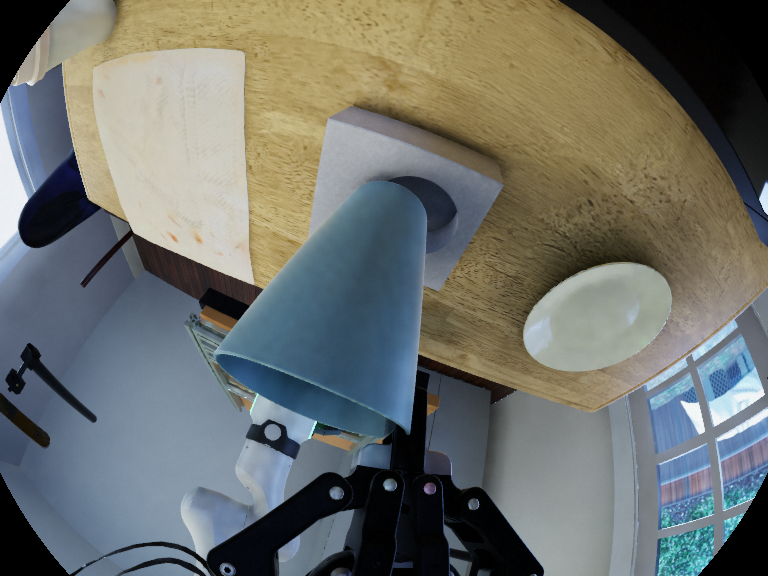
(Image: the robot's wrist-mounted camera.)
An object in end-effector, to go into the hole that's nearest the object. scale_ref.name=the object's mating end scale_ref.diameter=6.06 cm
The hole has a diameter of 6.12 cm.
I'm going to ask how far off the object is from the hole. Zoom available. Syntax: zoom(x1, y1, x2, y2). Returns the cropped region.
zoom(170, 70, 570, 470)
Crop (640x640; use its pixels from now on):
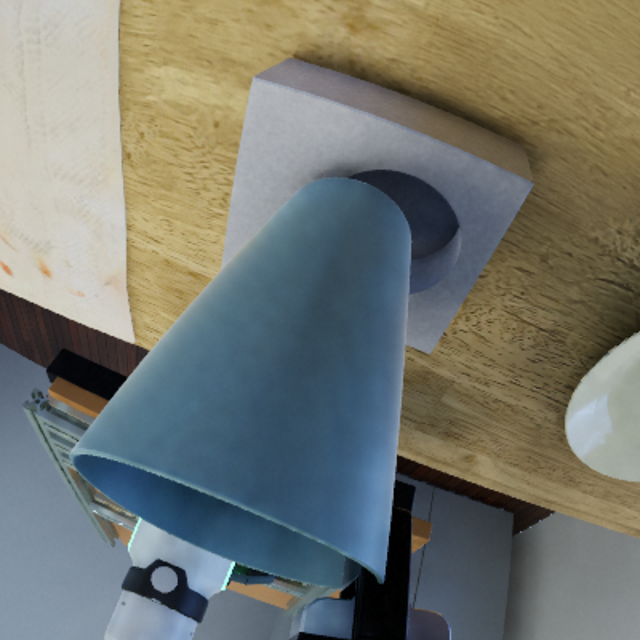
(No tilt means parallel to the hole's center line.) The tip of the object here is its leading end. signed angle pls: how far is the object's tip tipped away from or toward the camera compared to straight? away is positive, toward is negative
-8°
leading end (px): (347, 230)
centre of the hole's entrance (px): (387, 237)
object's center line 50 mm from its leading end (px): (308, 319)
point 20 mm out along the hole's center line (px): (378, 264)
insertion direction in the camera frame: [0.24, -0.69, 0.68]
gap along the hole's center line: 4.6 mm
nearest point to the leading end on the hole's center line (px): (385, 243)
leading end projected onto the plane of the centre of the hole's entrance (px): (350, 224)
